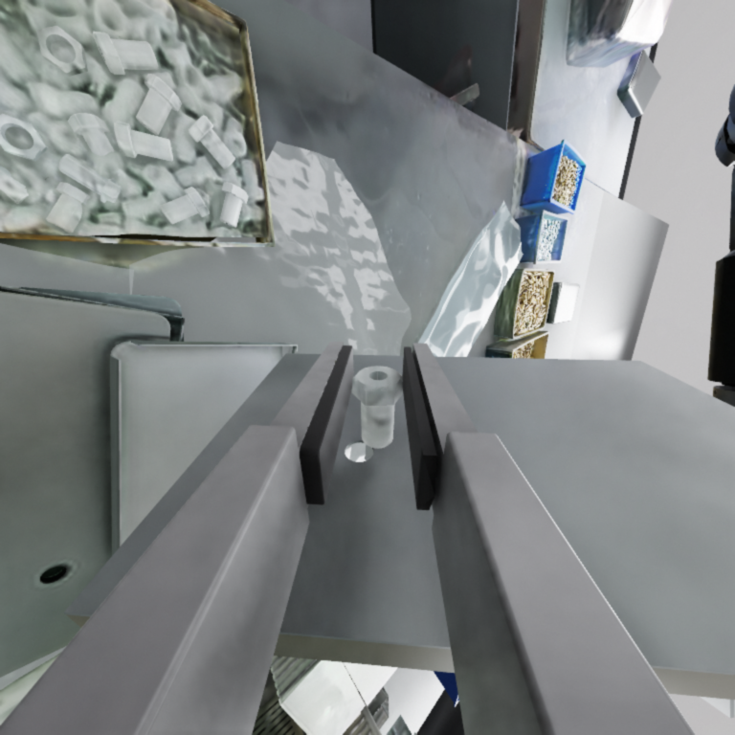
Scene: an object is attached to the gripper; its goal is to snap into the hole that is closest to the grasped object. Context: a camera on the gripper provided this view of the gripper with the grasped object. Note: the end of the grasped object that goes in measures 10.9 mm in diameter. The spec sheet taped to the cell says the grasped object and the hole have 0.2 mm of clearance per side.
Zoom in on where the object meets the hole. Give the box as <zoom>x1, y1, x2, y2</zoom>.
<zoom>280, 330, 460, 510</zoom>
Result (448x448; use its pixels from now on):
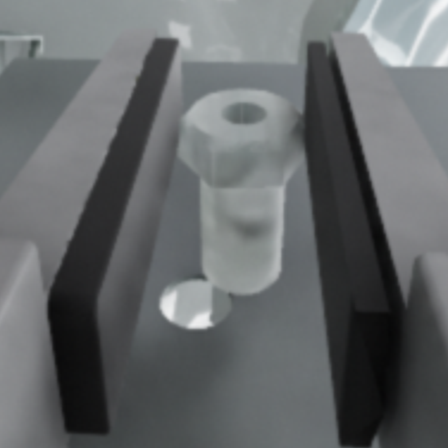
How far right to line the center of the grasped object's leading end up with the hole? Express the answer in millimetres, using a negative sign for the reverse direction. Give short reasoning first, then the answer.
Leading end at (241, 269), hole at (196, 301)
Gap along the axis ≈ 11.4 mm
Pushed straight in, it lands at (240, 328)
Its miss has a component of 43.5 px right
Scale that way ≈ 6.54 px/mm
Offset = 43.5 / 6.54 = 6.7 mm
So: -6.7
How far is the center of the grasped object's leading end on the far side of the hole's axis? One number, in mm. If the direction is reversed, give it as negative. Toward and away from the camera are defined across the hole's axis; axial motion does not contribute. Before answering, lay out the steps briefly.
Leading end at (241, 269), hole at (196, 301)
Gap along the axis ≈ 11.4 mm
Pushed straight in, it lands at (240, 328)
Its miss has a component of 27.8 px to the near side
Scale that way ≈ 4.94 px/mm
Offset = 27.8 / 4.94 = 5.6 mm
So: -5.6
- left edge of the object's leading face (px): (202, 269)
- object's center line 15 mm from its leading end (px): (242, 180)
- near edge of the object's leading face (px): (242, 297)
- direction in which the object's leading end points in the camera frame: [0.00, 0.89, 0.45]
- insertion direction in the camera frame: [0.01, 0.89, 0.45]
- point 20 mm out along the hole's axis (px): (193, 196)
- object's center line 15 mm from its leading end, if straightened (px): (242, 180)
